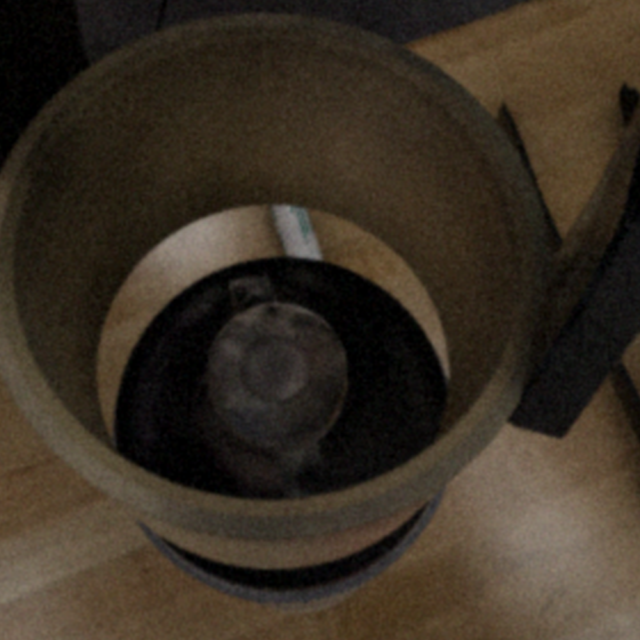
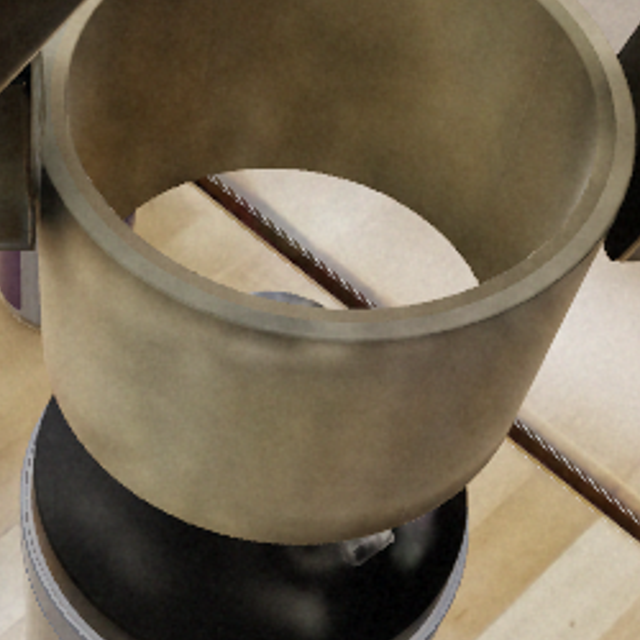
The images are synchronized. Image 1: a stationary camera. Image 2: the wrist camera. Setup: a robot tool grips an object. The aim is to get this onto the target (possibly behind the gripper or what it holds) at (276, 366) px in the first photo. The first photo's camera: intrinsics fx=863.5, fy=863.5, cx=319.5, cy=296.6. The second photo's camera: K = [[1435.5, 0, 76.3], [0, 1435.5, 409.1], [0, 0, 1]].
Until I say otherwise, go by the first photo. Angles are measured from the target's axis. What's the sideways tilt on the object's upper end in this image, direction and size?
Right, 2°
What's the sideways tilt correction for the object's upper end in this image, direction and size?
Left, 2°
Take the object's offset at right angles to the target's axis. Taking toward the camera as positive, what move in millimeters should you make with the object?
-0.6 mm
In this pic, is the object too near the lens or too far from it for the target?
Too near
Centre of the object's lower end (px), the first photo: [274, 361]
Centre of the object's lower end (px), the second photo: [281, 330]
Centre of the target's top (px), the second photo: [278, 354]
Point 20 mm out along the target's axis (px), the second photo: [301, 265]
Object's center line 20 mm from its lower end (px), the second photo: [298, 239]
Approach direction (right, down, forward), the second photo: [-0.02, 0.53, 0.85]
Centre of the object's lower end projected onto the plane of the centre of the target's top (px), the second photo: [276, 350]
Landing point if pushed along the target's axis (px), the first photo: [275, 370]
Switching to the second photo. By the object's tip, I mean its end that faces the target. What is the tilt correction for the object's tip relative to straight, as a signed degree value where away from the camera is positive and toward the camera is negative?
-2°
